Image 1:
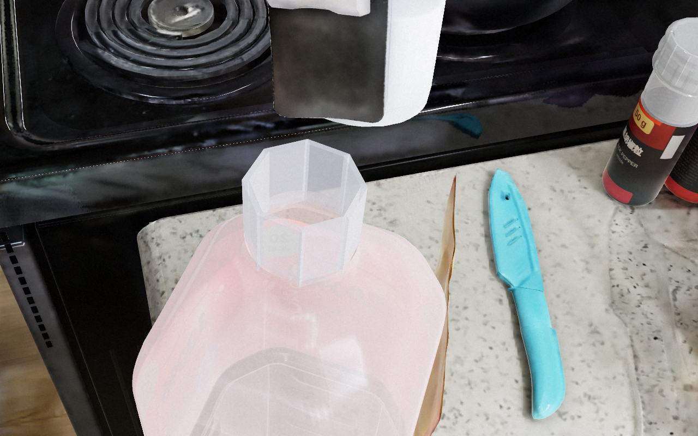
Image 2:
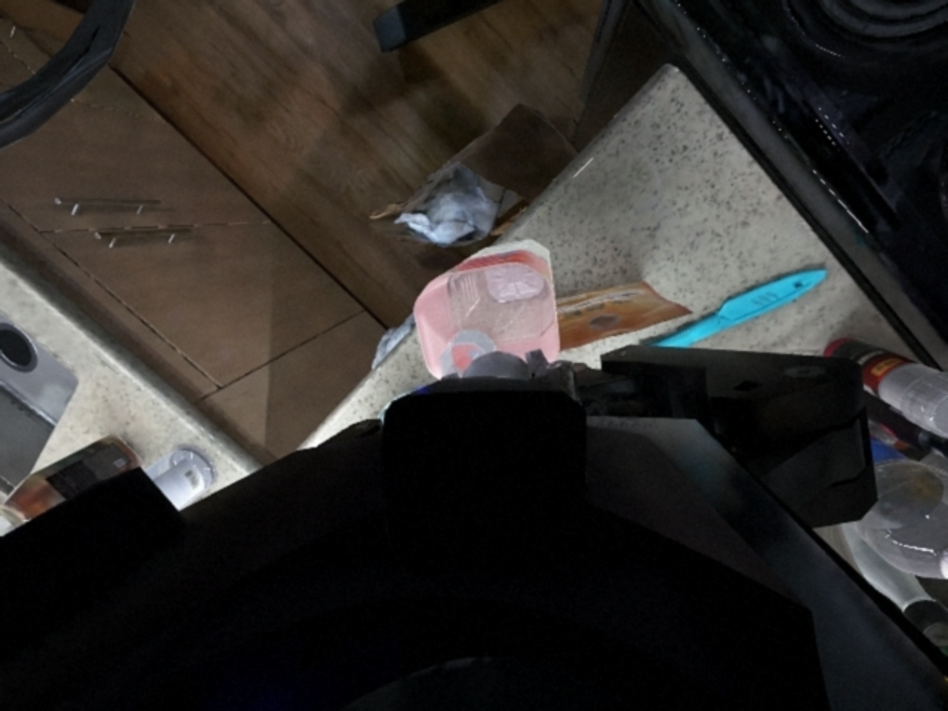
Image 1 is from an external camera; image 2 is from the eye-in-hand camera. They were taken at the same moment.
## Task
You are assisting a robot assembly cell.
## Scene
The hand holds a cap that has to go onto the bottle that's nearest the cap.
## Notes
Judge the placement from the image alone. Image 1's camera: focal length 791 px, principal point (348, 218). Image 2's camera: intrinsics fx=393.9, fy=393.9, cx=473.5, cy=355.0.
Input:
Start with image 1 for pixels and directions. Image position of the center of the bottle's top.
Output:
(305, 183)

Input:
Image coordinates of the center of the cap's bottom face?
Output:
(353, 82)

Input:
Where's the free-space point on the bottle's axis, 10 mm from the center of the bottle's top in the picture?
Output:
(306, 151)

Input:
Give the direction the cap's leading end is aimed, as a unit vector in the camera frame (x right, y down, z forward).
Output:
[-0.15, 0.73, 0.67]

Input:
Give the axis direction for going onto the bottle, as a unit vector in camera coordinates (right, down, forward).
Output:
[-0.08, 0.64, 0.77]

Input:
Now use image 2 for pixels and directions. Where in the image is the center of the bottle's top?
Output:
(465, 367)

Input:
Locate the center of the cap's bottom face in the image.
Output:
(497, 385)

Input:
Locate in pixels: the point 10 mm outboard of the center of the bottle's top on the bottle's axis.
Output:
(461, 375)

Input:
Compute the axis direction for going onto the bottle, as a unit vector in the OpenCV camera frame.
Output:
[0.17, -0.34, 0.93]

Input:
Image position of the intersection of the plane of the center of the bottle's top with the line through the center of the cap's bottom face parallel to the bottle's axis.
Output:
(501, 371)

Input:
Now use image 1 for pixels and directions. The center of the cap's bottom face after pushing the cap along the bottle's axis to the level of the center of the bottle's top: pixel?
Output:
(347, 138)

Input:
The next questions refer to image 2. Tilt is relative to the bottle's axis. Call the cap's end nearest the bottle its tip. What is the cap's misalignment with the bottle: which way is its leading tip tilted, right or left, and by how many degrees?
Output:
Left, 8.5 degrees

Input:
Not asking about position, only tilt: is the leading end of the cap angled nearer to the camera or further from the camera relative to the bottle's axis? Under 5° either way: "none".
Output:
none

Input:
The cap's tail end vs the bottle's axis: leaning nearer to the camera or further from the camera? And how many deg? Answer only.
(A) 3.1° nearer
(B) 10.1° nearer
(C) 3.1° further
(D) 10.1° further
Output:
A
